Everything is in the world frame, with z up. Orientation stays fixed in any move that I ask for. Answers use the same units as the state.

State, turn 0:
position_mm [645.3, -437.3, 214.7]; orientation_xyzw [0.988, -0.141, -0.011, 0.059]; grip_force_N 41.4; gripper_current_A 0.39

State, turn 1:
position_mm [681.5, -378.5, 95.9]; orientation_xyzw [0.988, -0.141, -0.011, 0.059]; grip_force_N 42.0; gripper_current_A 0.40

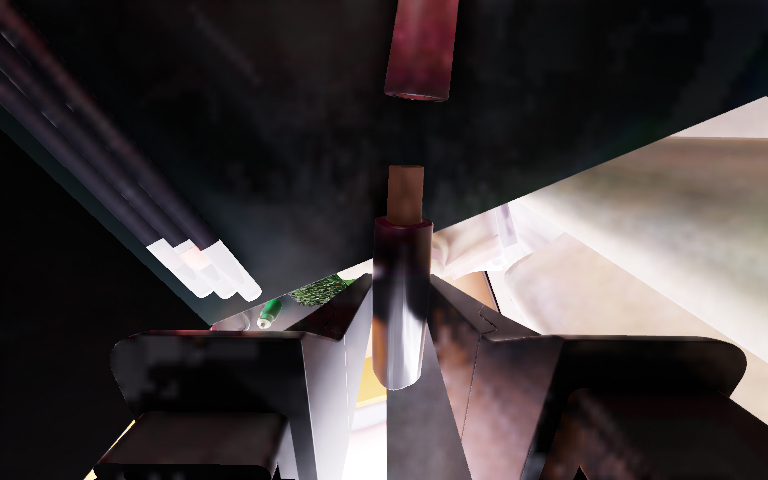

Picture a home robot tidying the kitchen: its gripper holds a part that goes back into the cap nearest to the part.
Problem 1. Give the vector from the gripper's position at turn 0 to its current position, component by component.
[36.2, 58.8, -118.8]

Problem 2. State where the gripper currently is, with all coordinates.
[681.5, -378.5, 95.9]
